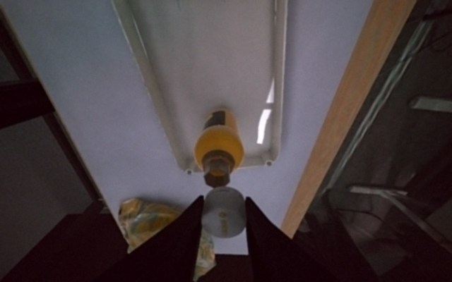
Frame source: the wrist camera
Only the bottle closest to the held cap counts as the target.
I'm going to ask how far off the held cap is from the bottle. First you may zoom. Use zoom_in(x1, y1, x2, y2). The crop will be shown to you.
zoom_in(180, 140, 280, 240)
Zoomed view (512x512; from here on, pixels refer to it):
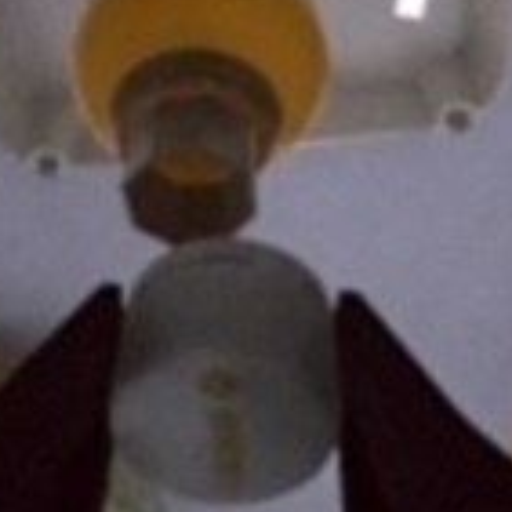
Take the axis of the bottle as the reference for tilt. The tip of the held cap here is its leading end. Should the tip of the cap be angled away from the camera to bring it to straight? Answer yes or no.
no
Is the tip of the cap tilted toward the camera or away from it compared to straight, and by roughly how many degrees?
Away from the camera, 5°
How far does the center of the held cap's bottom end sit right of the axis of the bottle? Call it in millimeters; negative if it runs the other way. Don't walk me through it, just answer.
7
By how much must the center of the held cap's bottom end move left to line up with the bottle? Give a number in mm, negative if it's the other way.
7
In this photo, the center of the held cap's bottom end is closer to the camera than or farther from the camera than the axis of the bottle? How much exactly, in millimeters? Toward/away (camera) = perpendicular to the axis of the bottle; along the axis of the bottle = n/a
closer, 4 mm
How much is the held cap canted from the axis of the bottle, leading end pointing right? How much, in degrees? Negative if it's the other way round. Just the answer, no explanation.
1
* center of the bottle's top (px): [190, 201]
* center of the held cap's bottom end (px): [229, 317]
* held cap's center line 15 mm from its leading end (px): [225, 406]
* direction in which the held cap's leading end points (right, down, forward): [0.02, -0.42, 0.91]
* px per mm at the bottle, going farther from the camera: 4.0
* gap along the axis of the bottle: 27 mm
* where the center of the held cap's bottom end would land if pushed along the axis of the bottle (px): [230, 187]
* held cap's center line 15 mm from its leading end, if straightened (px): [227, 413]
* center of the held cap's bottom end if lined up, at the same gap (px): [179, 332]
